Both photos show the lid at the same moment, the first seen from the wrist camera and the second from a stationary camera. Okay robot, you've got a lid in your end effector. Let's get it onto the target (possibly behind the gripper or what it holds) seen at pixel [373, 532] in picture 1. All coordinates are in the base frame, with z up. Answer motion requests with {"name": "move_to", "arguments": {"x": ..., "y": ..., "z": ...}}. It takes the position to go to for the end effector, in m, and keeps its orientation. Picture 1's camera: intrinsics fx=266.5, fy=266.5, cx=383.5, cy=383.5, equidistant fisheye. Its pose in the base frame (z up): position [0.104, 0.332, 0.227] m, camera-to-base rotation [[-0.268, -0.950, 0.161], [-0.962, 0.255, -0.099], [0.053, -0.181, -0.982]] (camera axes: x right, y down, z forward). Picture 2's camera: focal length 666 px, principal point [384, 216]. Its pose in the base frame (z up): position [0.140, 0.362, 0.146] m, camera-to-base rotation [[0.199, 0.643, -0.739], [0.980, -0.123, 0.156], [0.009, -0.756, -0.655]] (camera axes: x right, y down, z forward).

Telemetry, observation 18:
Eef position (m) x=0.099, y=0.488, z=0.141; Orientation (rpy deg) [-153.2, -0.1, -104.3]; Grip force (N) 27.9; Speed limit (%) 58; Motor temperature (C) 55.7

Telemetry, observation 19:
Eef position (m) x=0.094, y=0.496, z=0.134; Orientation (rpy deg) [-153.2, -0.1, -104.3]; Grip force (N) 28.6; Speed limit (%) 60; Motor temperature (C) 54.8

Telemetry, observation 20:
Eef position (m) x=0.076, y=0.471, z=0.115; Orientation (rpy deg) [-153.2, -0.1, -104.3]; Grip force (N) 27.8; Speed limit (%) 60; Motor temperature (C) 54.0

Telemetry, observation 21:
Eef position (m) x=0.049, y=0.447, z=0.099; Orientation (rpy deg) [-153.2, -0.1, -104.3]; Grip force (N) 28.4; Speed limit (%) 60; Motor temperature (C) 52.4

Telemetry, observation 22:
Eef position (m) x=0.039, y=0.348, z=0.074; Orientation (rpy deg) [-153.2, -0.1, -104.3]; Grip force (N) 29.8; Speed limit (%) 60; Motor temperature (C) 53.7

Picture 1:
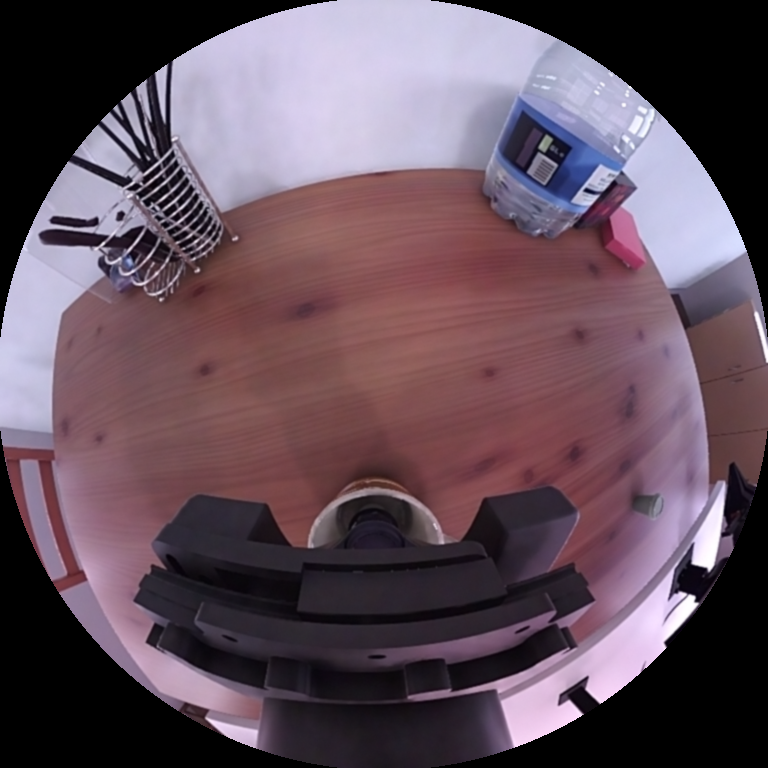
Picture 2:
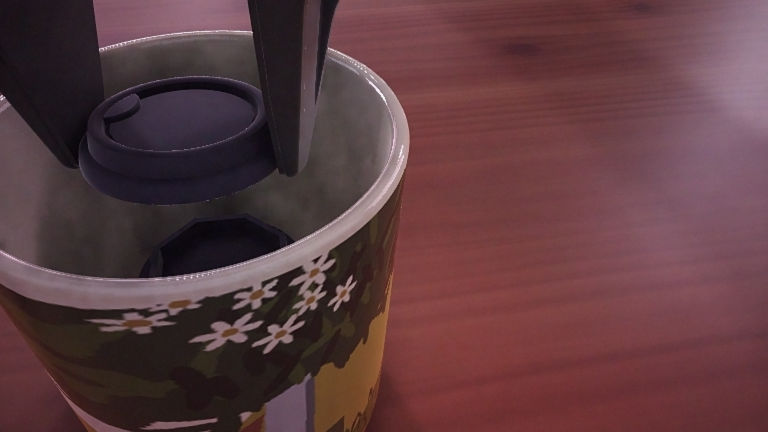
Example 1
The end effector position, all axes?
x=0.039, y=0.348, z=0.074

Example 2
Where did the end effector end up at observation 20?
x=0.076, y=0.471, z=0.115
